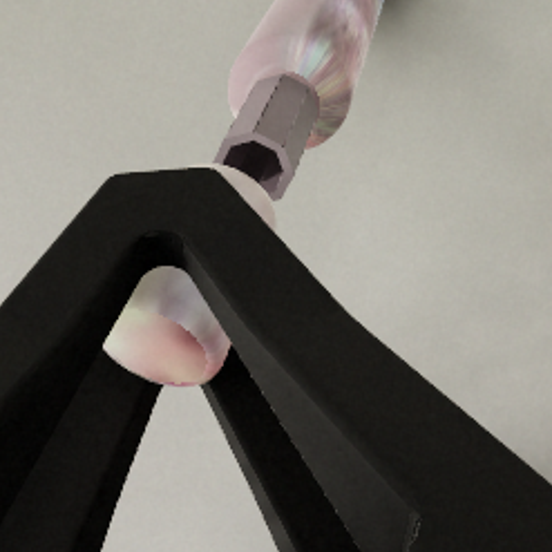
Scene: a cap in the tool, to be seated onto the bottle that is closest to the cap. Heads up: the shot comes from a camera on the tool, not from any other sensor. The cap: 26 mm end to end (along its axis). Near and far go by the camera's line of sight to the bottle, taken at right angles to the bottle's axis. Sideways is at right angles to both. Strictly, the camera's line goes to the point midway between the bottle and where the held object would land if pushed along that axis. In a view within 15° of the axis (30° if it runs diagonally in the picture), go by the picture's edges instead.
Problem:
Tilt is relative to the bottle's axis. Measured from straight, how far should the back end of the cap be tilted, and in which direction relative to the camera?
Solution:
12°, toward the camera
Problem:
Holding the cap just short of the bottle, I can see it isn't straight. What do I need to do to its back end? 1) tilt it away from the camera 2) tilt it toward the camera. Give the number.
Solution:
2
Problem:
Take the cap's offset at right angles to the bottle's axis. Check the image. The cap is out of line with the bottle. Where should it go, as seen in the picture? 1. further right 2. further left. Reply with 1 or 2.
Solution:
1
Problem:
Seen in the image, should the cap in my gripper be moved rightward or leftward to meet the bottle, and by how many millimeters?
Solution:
Rightward, 1.7 mm
